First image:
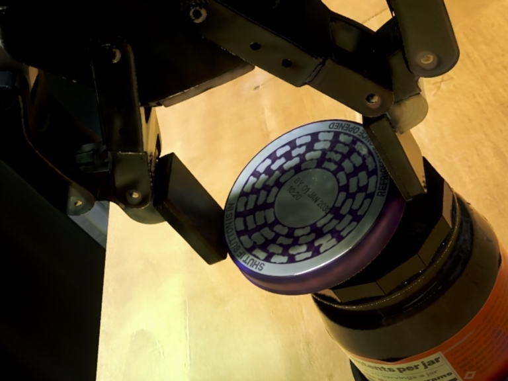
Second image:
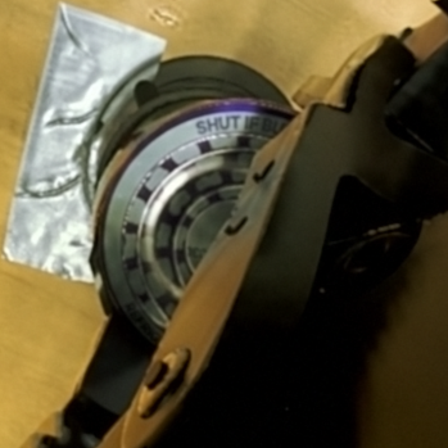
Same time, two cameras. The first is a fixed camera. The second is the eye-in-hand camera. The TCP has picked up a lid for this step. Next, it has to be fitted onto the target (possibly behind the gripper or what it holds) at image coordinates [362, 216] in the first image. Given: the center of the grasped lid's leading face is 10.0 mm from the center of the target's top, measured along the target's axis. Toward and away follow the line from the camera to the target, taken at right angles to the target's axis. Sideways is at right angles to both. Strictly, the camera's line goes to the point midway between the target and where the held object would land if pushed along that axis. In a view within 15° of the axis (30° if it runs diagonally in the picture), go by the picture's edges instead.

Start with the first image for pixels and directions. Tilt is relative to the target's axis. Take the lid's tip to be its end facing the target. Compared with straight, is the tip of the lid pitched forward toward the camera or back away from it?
The tip is pitched back away from the camera.

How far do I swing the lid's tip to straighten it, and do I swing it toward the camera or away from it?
8°, toward the camera

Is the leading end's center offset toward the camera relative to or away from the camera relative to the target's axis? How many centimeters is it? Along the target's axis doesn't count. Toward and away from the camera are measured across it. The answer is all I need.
0.62 cm away

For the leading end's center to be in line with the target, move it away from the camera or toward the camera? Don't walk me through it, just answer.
Toward

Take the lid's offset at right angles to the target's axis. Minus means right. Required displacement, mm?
-11.3 mm
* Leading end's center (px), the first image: [315, 209]
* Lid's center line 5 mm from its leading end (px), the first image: [308, 201]
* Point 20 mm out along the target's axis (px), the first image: [335, 179]
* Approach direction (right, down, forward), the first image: [0.53, 0.63, 0.57]
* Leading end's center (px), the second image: [240, 243]
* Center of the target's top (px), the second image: [203, 265]
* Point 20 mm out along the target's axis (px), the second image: [204, 295]
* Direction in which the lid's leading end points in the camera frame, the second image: [0.09, -0.30, 0.95]
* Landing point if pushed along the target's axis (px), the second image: [237, 231]
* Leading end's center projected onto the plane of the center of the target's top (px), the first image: [329, 227]

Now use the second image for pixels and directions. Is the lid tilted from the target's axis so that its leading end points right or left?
Right

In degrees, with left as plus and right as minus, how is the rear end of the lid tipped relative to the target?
+7°
